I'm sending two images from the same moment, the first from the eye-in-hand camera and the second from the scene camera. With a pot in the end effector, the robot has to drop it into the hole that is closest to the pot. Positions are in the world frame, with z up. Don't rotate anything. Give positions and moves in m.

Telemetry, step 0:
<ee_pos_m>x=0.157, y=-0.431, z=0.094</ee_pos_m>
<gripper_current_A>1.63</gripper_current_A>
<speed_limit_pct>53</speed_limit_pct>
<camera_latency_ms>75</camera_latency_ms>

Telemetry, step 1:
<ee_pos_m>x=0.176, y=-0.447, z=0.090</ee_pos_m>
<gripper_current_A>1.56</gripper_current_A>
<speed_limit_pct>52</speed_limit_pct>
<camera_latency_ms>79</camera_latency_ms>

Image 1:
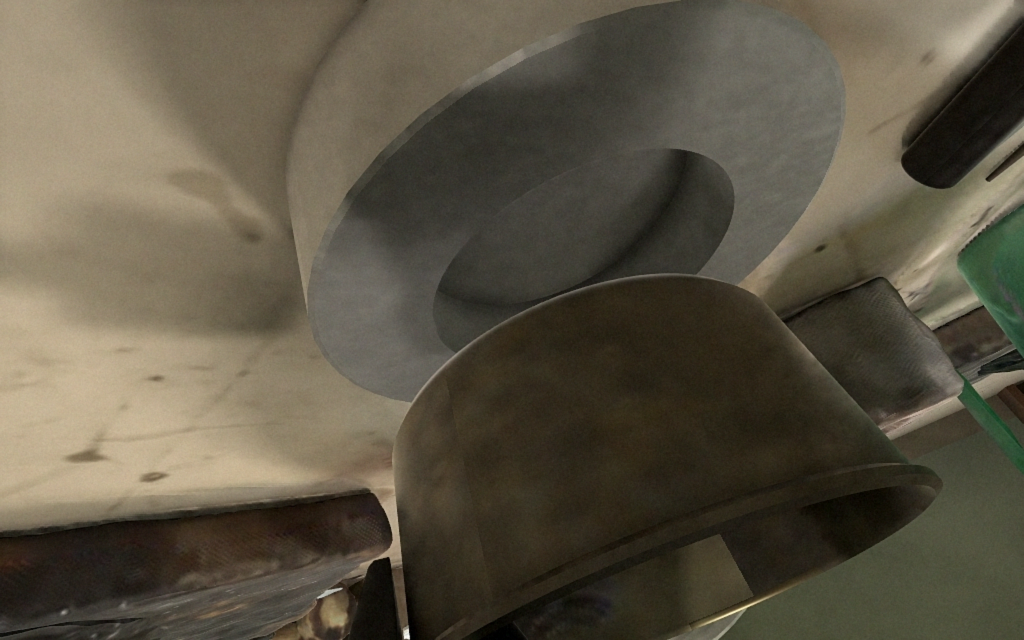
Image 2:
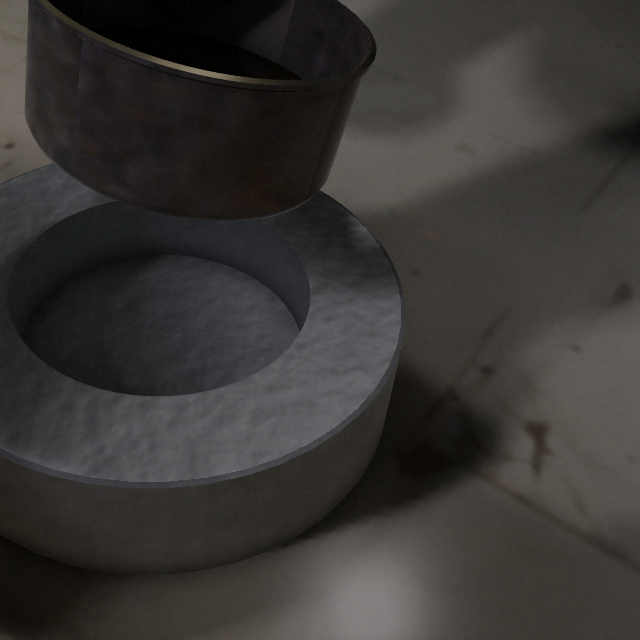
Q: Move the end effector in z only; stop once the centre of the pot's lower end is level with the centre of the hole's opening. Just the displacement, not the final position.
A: x=0.000, y=0.000, z=-0.035
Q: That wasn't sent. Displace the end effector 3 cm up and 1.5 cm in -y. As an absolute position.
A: x=0.176, y=-0.462, z=0.120
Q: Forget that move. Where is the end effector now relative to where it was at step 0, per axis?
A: x=0.019, y=-0.016, z=-0.004
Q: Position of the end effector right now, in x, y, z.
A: x=0.176, y=-0.447, z=0.090
